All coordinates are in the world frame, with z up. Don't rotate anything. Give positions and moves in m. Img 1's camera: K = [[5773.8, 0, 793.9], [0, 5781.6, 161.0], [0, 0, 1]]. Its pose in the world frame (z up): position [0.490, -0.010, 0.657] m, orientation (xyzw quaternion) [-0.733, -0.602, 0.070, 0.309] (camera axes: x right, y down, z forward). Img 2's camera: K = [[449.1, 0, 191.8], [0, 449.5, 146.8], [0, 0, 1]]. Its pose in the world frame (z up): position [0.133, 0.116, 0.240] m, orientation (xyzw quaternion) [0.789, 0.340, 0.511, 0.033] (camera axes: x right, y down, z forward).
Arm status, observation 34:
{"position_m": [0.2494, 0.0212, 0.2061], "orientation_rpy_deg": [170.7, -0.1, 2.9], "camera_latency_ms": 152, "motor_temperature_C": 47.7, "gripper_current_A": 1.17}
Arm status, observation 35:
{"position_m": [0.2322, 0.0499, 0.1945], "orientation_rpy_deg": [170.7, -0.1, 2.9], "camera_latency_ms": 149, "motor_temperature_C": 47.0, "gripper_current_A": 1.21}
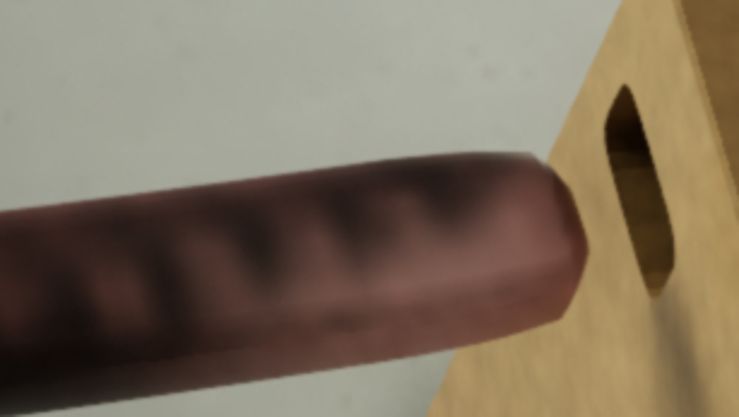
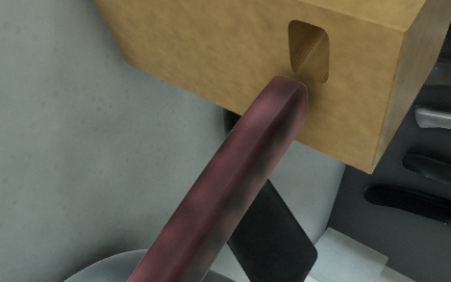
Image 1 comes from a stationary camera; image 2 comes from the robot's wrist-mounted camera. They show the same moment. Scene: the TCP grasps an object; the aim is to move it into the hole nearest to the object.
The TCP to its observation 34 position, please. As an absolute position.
[0.2494, 0.0212, 0.2061]
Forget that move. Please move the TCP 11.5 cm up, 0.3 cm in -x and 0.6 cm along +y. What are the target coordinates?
[0.2292, 0.0559, 0.3095]
